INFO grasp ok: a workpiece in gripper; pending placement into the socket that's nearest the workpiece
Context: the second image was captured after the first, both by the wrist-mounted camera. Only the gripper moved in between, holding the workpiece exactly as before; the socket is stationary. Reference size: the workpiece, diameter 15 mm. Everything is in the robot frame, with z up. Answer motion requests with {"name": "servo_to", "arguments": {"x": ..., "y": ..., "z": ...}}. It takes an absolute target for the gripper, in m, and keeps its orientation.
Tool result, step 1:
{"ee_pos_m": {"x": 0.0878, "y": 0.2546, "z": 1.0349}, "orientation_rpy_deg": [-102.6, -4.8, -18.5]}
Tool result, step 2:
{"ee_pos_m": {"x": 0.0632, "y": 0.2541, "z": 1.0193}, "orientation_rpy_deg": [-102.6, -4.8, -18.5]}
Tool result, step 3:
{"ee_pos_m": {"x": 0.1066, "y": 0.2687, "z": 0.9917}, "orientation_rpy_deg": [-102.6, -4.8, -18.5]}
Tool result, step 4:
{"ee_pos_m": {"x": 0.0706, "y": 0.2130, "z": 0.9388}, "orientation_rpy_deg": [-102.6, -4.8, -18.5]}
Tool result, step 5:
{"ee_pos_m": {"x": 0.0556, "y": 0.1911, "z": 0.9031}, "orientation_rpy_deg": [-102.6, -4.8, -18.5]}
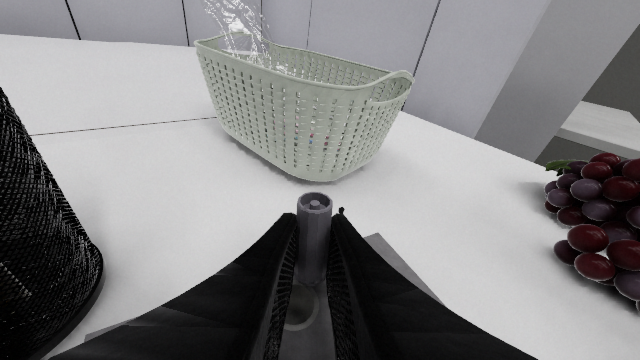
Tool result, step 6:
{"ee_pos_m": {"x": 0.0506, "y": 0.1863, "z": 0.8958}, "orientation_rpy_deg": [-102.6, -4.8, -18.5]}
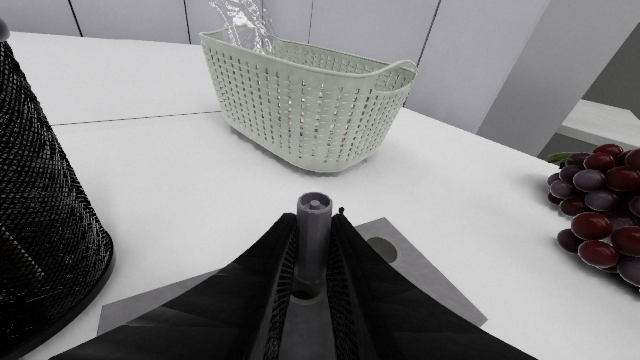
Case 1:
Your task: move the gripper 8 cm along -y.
{"name": "servo_to", "arguments": {"x": 0.0506, "y": 0.1063, "z": 0.8958}}
